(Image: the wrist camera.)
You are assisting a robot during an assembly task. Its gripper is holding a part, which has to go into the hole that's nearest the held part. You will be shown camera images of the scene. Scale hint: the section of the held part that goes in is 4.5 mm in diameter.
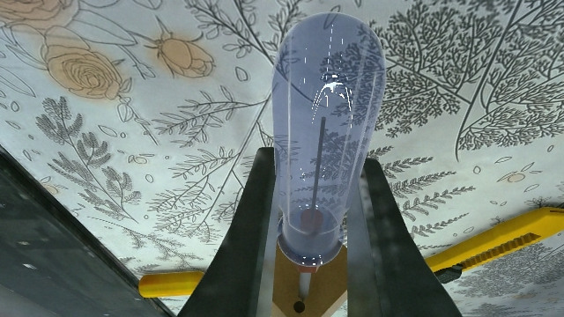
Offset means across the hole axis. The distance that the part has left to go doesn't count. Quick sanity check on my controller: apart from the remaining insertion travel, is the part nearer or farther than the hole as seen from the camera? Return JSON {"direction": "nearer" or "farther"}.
{"direction": "farther"}
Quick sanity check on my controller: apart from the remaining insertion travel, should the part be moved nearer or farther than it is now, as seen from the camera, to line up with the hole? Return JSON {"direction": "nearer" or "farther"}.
{"direction": "nearer"}
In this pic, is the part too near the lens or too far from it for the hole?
Too far
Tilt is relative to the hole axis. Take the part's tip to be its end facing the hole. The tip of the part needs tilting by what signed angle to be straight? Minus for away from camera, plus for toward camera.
+2°
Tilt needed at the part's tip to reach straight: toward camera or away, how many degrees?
Toward, 2°
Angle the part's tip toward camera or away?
toward
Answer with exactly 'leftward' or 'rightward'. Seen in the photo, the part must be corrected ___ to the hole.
leftward
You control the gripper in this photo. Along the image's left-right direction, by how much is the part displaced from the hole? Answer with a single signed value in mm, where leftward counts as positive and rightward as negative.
-1.0 mm
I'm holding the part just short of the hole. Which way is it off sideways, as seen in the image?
Right.
